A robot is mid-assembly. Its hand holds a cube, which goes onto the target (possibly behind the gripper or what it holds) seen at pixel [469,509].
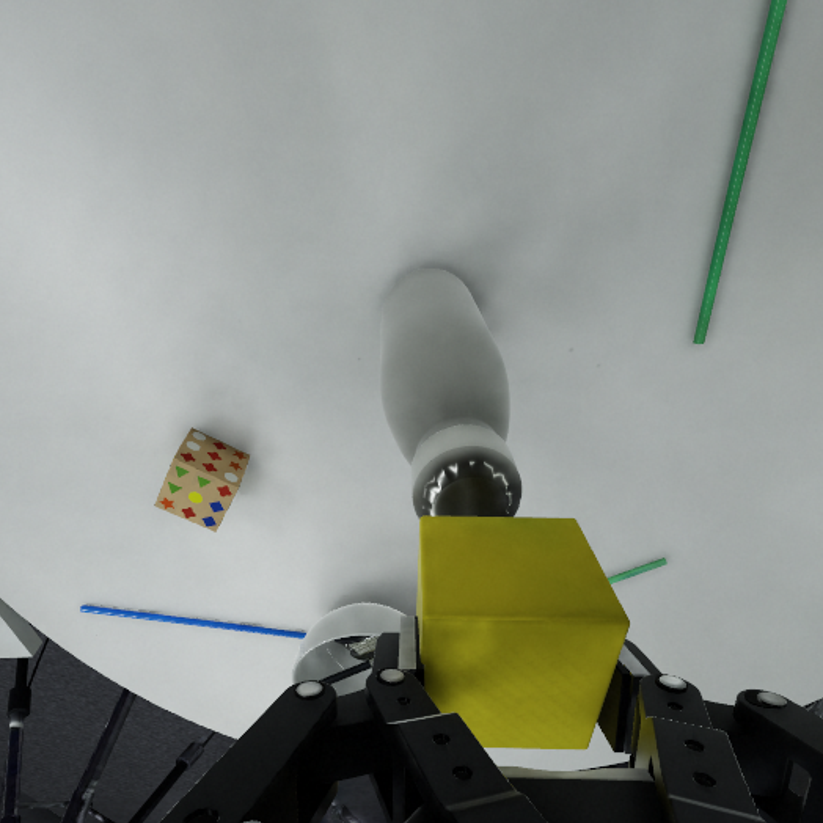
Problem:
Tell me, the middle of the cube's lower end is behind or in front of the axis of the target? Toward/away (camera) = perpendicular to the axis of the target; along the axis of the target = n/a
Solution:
Behind

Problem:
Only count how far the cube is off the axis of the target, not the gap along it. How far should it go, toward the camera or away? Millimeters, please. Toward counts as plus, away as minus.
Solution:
+7 mm

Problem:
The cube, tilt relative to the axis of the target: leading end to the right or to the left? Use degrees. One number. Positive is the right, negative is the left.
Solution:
+1

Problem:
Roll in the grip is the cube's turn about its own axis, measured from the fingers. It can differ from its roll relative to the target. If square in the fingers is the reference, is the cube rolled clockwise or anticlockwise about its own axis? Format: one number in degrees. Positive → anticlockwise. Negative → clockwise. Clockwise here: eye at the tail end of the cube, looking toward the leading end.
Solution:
-1

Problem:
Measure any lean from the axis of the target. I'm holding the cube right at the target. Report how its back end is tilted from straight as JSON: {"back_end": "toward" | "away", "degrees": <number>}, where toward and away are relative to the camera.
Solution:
{"back_end": "toward", "degrees": 7}

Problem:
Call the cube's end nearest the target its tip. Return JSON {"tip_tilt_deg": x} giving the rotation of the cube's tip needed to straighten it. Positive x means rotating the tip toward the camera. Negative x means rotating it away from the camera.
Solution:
{"tip_tilt_deg": 7}

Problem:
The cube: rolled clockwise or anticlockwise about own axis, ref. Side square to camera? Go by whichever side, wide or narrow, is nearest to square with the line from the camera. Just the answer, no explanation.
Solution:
Clockwise

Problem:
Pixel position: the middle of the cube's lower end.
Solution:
(489, 577)

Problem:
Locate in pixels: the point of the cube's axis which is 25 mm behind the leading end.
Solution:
(500, 626)

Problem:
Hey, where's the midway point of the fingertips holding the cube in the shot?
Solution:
(493, 644)

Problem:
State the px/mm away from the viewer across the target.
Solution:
2.1

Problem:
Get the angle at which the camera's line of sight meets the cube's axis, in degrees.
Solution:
37

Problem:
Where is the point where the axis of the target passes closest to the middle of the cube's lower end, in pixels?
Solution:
(481, 562)

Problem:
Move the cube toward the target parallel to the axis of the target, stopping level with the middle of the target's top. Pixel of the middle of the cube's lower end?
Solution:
(477, 523)
